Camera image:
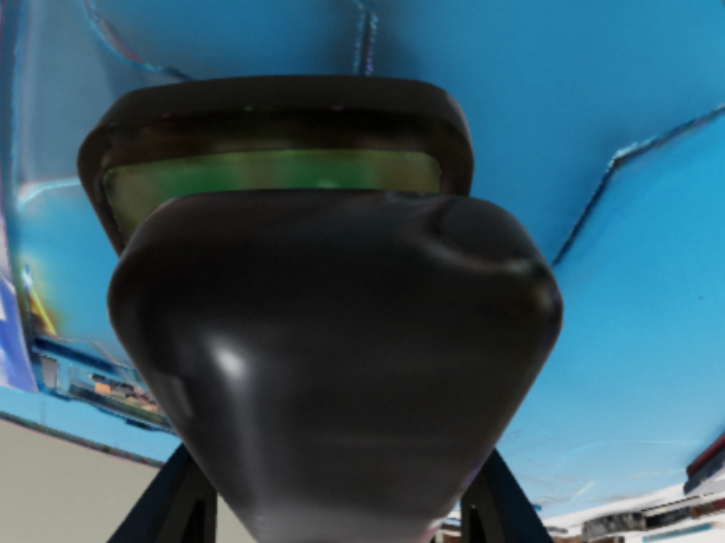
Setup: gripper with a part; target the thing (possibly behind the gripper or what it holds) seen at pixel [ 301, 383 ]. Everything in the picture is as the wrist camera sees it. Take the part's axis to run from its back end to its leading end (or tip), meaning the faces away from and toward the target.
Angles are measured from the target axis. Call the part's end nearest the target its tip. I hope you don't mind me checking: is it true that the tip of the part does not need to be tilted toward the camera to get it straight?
No

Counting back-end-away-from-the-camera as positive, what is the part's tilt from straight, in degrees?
-8.4 degrees

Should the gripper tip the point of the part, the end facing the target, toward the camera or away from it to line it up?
Toward the camera

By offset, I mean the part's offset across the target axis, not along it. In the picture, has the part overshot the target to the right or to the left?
It has overshot to the right.

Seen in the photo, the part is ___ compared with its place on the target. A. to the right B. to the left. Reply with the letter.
A

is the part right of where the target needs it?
yes
